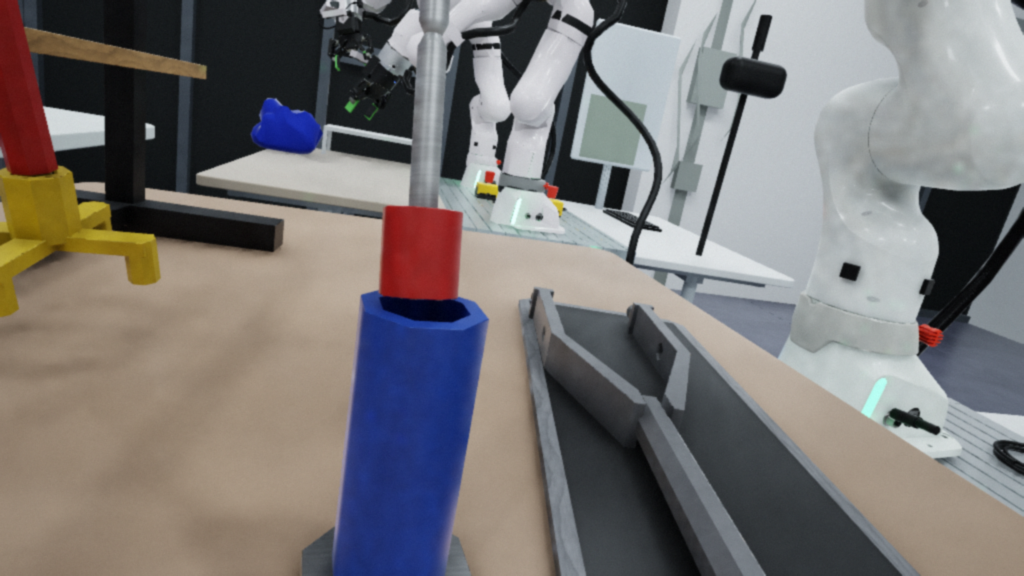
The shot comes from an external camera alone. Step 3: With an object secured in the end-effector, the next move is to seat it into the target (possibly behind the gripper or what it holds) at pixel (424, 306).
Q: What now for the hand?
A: Tilt the object's upper end 5° right and 12° to the near side, pivoting on its leading end. Move the object 2.0 mm right and 1.6 mm to the far side. Then slide it straight in.
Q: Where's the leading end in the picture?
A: [417, 296]
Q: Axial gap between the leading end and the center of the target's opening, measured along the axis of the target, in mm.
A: 2.8 mm
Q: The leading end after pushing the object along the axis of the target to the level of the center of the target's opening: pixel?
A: [416, 307]
